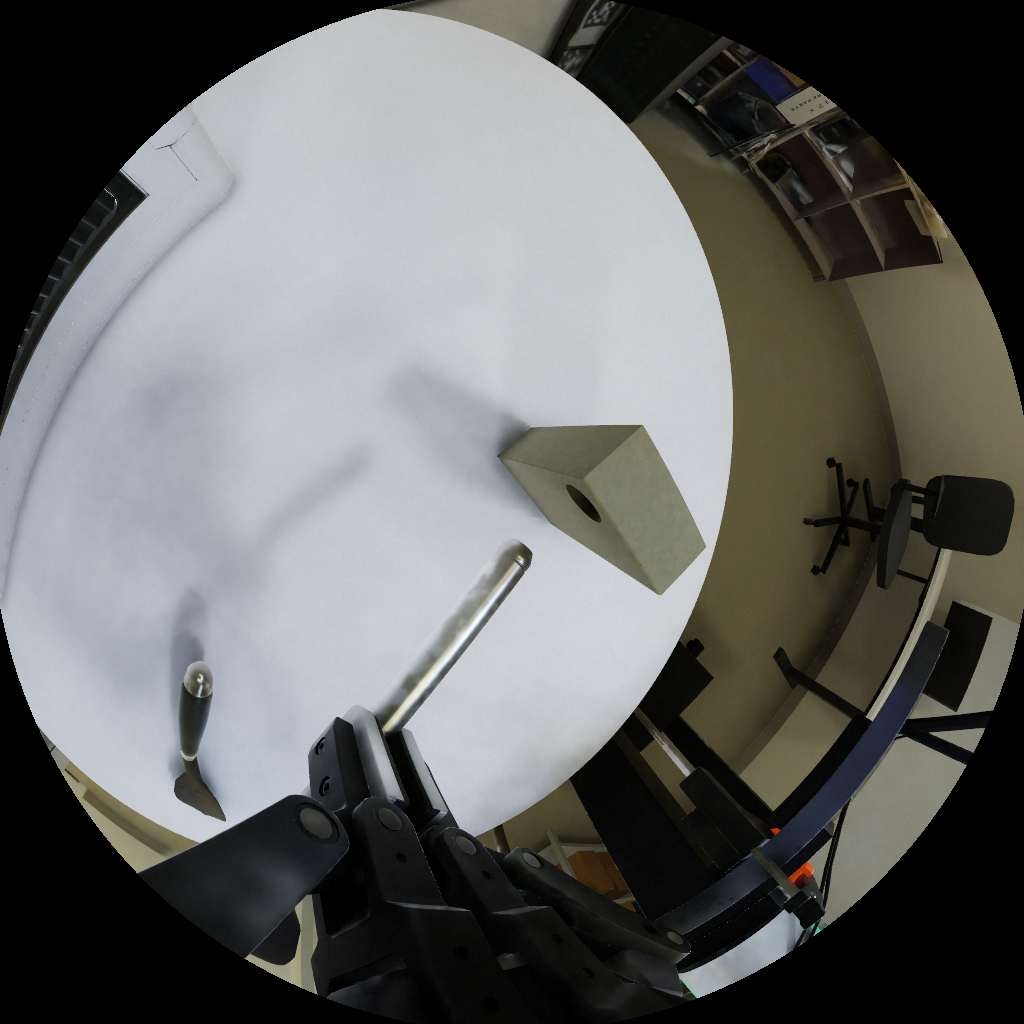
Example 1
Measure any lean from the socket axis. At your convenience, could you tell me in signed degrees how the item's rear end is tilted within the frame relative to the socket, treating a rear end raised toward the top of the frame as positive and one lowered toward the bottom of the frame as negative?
-12°
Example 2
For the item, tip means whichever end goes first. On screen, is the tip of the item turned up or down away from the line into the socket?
up
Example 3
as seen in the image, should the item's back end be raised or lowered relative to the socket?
it should be raised.
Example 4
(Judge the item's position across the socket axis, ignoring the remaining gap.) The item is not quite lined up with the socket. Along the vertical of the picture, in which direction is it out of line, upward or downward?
Upward
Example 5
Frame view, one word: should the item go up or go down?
down
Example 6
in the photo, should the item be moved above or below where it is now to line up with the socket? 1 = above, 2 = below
2
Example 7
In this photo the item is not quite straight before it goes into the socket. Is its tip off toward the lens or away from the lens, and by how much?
Away from the lens, 16°
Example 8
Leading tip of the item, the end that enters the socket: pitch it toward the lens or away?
Toward the lens
